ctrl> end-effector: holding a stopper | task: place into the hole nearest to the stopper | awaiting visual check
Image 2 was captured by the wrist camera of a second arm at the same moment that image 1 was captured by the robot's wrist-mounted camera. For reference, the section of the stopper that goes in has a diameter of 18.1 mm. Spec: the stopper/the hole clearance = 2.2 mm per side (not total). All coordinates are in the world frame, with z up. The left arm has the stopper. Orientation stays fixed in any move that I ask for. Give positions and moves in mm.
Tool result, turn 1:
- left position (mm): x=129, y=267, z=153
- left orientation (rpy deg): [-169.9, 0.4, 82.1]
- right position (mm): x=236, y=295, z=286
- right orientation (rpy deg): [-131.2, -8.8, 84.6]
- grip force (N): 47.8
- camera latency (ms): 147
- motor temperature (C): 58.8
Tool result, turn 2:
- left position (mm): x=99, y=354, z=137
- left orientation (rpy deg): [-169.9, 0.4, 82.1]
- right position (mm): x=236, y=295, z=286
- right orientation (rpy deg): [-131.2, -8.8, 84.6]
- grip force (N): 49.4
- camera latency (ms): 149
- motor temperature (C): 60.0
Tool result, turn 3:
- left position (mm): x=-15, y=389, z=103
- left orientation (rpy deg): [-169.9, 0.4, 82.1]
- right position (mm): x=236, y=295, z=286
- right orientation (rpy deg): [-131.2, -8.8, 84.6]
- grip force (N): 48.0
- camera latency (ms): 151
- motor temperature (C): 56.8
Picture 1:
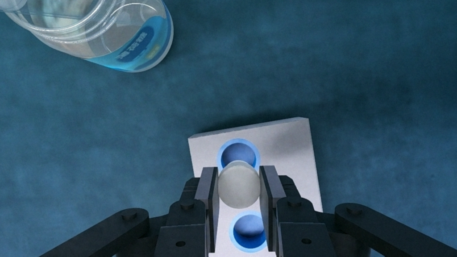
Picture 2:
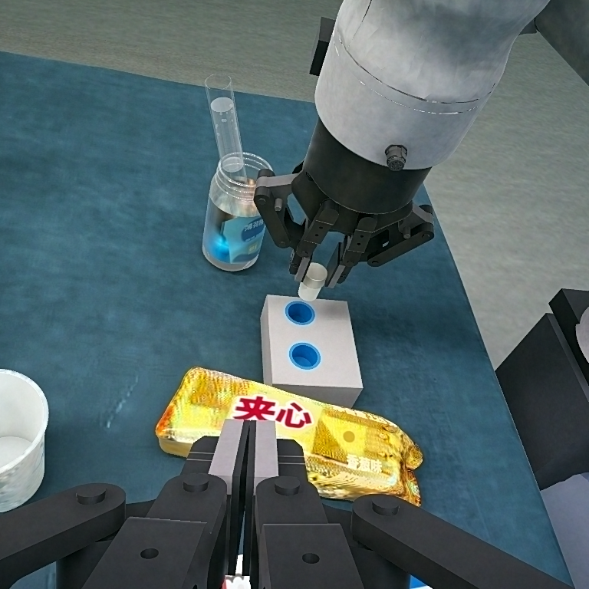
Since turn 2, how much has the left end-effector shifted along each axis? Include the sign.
x=-114, y=35, z=-34

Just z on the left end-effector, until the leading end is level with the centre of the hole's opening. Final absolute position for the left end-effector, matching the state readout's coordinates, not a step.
x=-15, y=389, z=73

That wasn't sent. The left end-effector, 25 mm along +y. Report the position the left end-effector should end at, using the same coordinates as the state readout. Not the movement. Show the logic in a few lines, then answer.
Now at x=-15, y=389, z=103
Move by x=0, y=25, z=0
x: -15 + 0 = -15
y: 389 + 25 = 414
z: 103 + 0 = 103
Answer: x=-15, y=414, z=103
